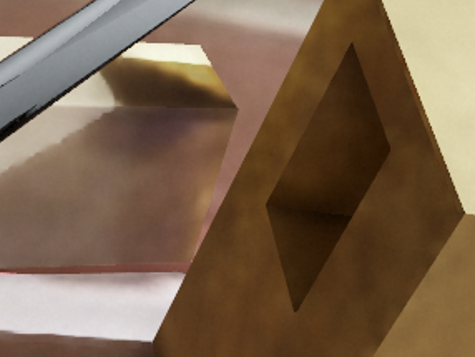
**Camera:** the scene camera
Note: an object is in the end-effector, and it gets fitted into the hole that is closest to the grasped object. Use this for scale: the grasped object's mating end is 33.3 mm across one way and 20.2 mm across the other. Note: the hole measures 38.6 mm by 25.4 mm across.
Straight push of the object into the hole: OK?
No. Swing the object's rear end 7.0° up in the image and 3.1° farther from the camera, pivoting on its leading end. Twist it 9.5° clockwise, as seen from its rear end. Shift the object 28 mm closer to the camera. Then push it straight in.
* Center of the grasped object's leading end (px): x=196, y=155
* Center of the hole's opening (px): x=323, y=179
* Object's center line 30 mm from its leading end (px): x=29, y=153
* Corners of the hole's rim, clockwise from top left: x=352, y=41, x=391, y=150, x=294, y=315, x=265, y=204
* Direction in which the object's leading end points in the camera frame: [0.87, 0.02, 0.50]
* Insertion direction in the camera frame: [0.88, 0.14, 0.45]
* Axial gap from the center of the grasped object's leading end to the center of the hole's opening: 12 mm
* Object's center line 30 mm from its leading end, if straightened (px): x=28, y=131
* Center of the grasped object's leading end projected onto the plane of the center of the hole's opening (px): x=258, y=164
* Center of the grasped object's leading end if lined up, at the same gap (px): x=256, y=170
